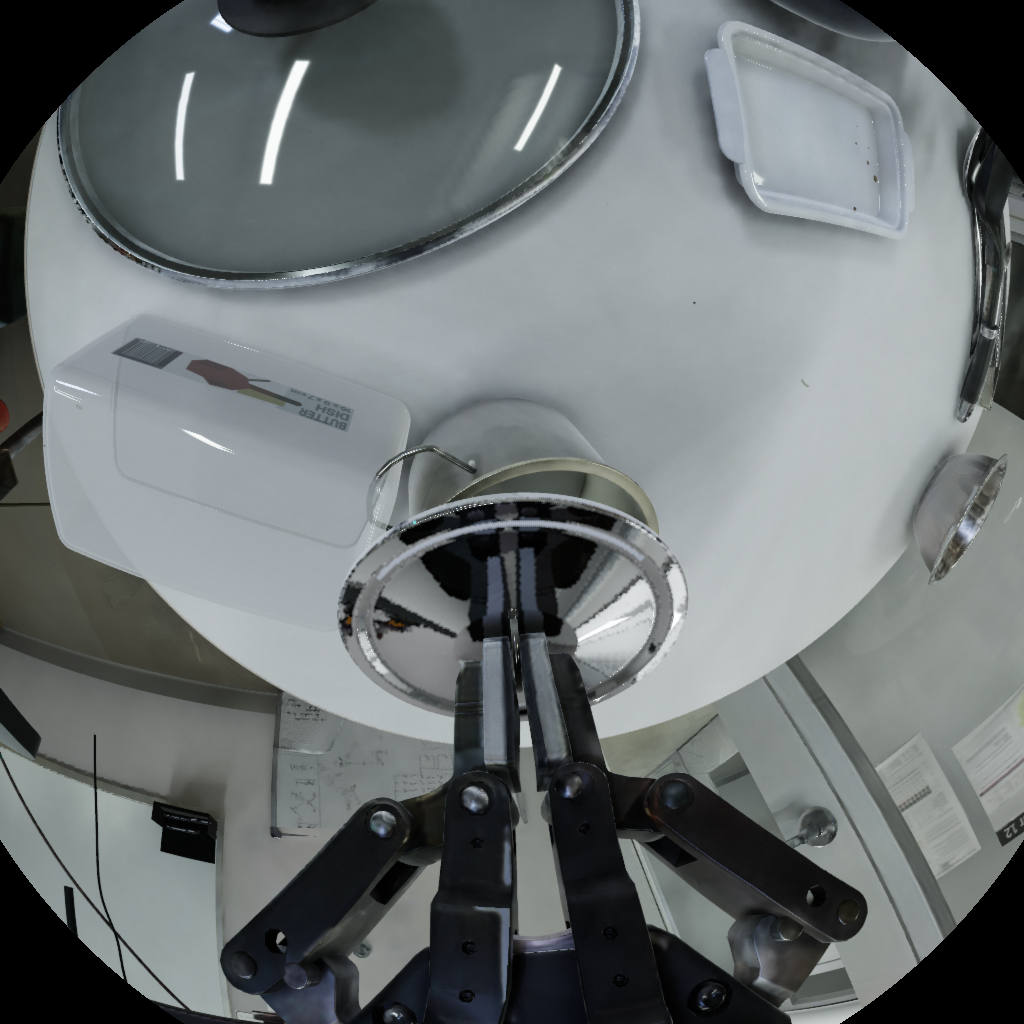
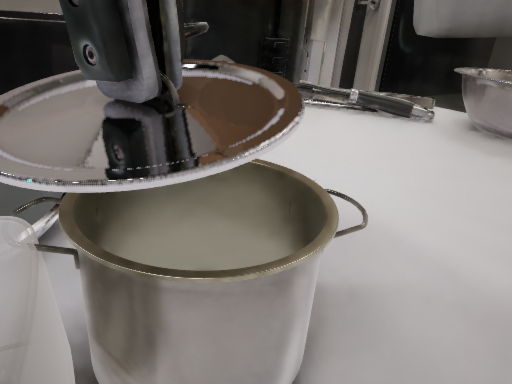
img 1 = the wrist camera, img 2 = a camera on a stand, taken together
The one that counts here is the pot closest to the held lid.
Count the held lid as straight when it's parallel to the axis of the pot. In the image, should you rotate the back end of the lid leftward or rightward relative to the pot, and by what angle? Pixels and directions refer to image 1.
Rightward, 9°

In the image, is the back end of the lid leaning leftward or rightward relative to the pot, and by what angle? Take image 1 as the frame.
Leftward, 9°

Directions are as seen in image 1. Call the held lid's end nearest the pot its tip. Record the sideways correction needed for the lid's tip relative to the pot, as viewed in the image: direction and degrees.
Left, 9°

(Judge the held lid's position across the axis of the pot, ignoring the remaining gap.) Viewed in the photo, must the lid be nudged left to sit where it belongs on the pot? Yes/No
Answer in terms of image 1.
No

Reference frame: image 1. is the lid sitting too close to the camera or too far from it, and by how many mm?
too close to the camera, 14.9 mm

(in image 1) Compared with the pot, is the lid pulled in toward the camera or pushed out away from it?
Pulled in
